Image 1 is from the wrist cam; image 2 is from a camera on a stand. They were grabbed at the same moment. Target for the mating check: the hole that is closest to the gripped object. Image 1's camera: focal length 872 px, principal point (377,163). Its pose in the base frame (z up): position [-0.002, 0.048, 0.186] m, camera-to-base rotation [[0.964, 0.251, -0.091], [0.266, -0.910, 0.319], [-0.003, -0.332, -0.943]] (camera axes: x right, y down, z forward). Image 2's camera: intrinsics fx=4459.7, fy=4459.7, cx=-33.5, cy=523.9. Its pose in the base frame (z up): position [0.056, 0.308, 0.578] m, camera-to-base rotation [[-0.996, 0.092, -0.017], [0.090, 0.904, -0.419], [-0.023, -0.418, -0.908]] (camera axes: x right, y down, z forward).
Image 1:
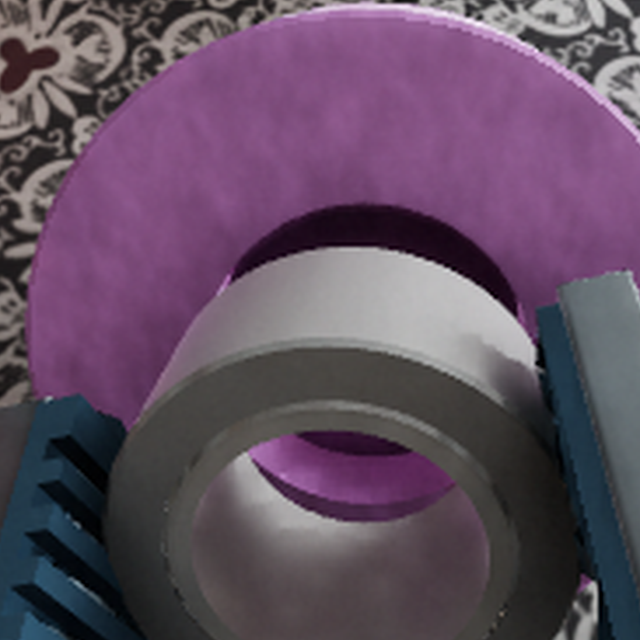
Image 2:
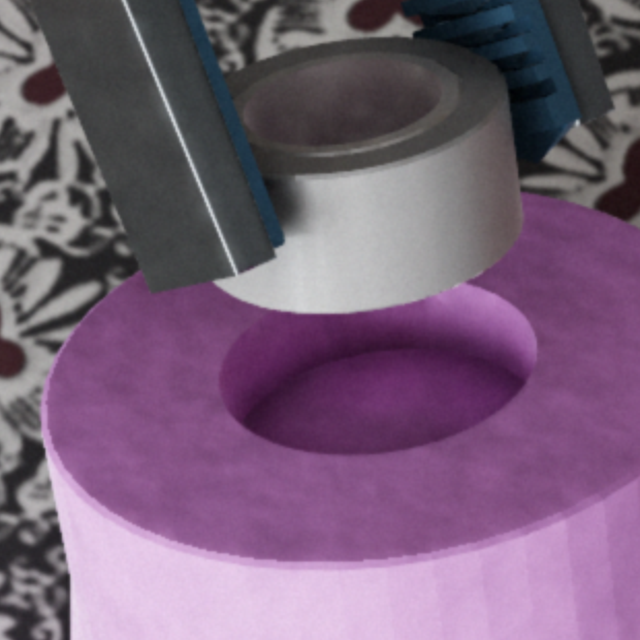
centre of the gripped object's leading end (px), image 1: (358,424)
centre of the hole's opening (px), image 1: (366,359)
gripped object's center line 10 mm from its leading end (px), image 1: (348,488)
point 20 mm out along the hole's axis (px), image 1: (356,443)
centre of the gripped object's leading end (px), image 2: (362,240)
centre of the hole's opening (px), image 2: (377,363)
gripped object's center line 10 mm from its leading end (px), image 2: (352,167)
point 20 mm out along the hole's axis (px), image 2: (357,228)
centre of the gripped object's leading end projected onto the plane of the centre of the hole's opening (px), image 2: (381,370)
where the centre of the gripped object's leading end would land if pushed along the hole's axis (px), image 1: (367,345)
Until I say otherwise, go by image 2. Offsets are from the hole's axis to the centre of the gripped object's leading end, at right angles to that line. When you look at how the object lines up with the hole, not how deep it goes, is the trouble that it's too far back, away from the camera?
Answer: No
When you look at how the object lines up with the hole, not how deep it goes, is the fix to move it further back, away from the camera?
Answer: Yes
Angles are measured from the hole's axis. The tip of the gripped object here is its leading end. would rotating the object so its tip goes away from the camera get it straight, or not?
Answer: yes
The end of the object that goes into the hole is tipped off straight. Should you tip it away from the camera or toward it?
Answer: away
